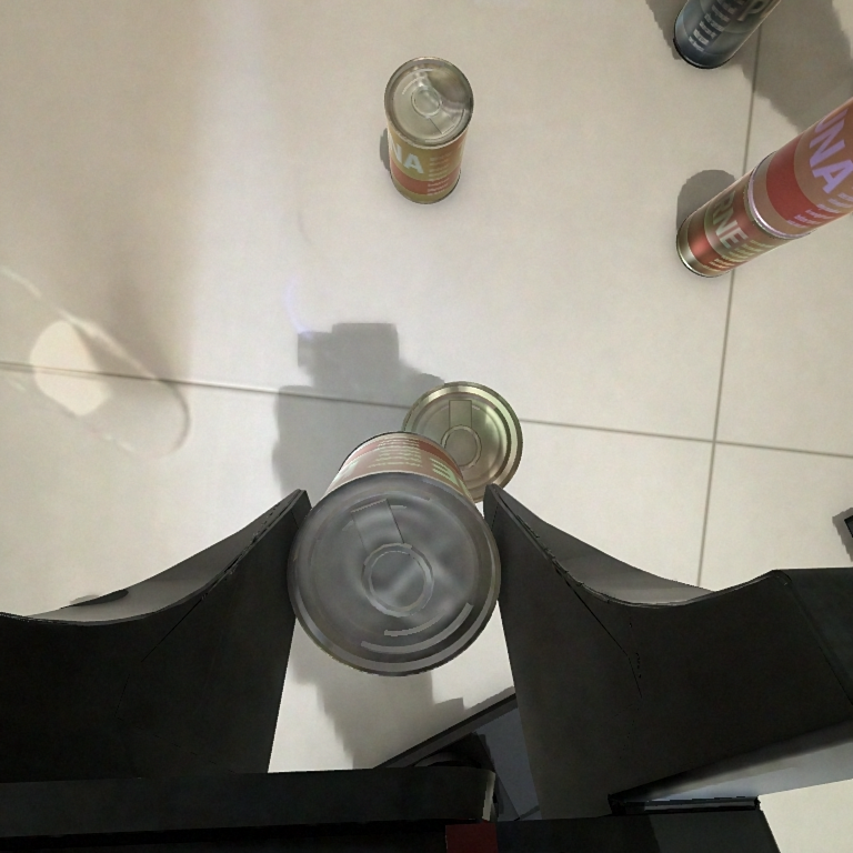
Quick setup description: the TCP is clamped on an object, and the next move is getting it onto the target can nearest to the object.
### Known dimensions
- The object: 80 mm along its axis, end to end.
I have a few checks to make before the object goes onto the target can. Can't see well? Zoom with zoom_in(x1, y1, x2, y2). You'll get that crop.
zoom_in(160, 300, 530, 670)
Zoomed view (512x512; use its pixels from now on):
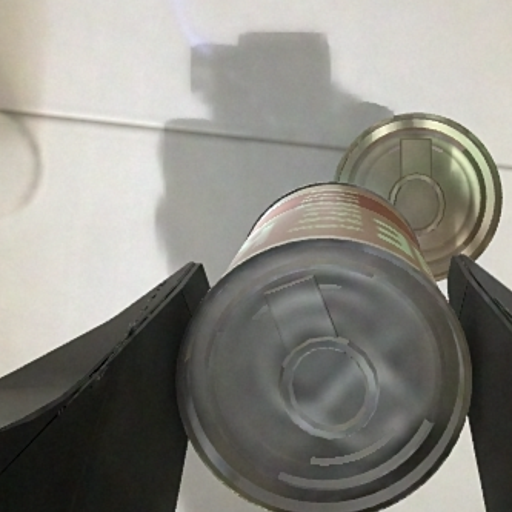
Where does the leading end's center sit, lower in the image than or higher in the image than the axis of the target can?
lower
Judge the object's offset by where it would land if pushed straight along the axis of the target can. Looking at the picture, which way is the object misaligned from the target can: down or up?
Down
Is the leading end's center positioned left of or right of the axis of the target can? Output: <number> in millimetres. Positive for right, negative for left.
-26.4
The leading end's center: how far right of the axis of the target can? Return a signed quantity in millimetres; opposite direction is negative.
-26.4
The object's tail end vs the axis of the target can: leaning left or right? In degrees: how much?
left, 0.5°
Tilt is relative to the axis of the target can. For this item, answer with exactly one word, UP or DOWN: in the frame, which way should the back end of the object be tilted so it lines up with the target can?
UP
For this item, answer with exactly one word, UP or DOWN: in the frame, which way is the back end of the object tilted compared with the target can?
DOWN
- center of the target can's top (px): (417, 198)
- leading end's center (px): (332, 270)
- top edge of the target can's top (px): (417, 111)
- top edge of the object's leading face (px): (332, 180)
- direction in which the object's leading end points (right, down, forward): [-0.03, -0.12, 0.99]
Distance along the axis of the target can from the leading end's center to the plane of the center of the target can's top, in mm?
Can't tell exactly when looking along the axis: about 7 to 29 mm. A side view would help.
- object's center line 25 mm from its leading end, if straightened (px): (331, 284)
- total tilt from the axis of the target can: 6.3°
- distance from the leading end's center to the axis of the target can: 33.7 mm
